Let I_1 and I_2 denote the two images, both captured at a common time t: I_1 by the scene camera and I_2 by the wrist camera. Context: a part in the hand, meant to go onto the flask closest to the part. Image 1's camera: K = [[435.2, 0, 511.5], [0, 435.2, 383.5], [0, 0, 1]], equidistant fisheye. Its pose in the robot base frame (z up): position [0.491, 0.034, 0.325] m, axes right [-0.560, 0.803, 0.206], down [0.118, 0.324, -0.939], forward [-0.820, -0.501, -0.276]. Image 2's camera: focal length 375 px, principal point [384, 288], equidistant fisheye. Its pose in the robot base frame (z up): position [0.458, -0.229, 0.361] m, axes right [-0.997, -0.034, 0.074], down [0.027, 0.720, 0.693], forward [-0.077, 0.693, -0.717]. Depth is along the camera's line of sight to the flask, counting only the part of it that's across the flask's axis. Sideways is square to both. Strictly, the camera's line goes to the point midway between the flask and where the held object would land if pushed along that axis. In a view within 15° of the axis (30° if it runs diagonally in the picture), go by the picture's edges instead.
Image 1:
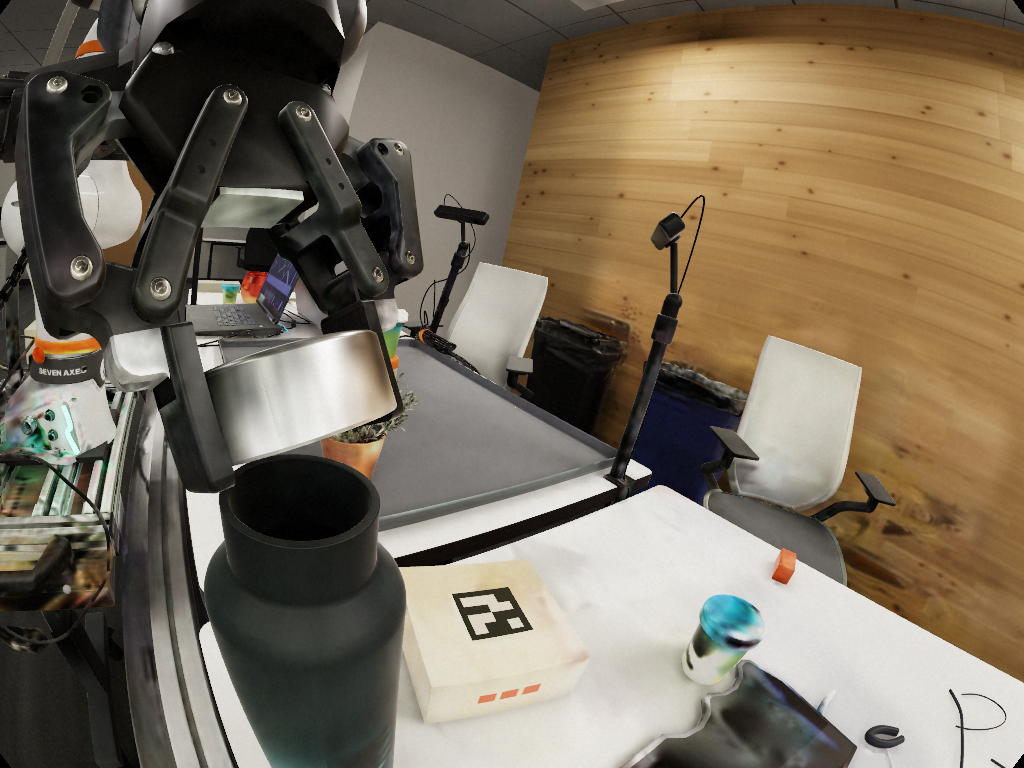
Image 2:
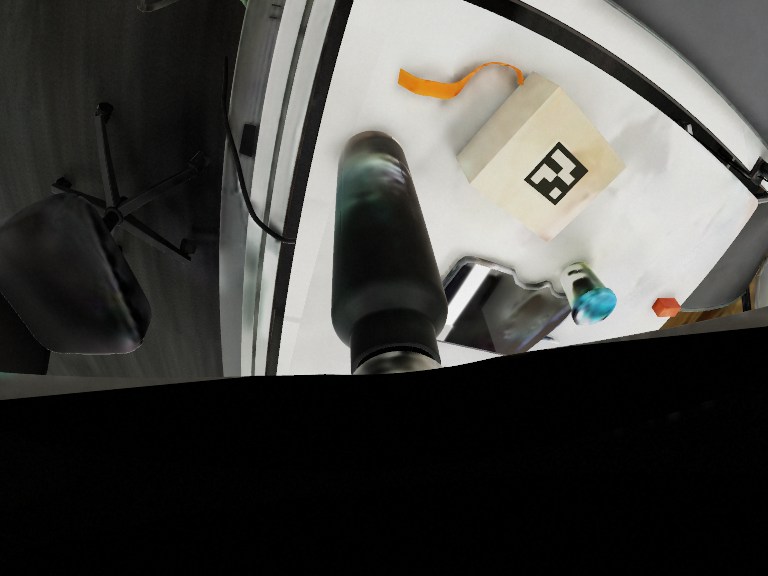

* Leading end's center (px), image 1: [301, 436]
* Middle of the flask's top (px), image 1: [299, 493]
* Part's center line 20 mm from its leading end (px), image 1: [280, 365]
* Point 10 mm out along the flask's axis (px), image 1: [298, 463]
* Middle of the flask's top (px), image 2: [396, 370]
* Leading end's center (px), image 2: [400, 400]
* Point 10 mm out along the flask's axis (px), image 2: [398, 386]
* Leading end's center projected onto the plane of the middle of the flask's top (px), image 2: [397, 370]
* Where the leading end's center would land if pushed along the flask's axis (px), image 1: [301, 493]
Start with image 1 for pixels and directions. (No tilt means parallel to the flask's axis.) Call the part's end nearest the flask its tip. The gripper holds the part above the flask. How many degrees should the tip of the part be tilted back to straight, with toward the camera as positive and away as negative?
-22°
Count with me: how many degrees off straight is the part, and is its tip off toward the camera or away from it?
22 degrees, toward the camera.
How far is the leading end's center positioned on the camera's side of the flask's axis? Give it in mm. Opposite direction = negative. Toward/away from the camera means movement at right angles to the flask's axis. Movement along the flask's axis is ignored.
0.0
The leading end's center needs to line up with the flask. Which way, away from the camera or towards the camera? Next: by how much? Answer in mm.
0.0 mm
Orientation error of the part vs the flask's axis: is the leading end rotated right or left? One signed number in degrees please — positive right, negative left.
19
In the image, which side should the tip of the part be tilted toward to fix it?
Left
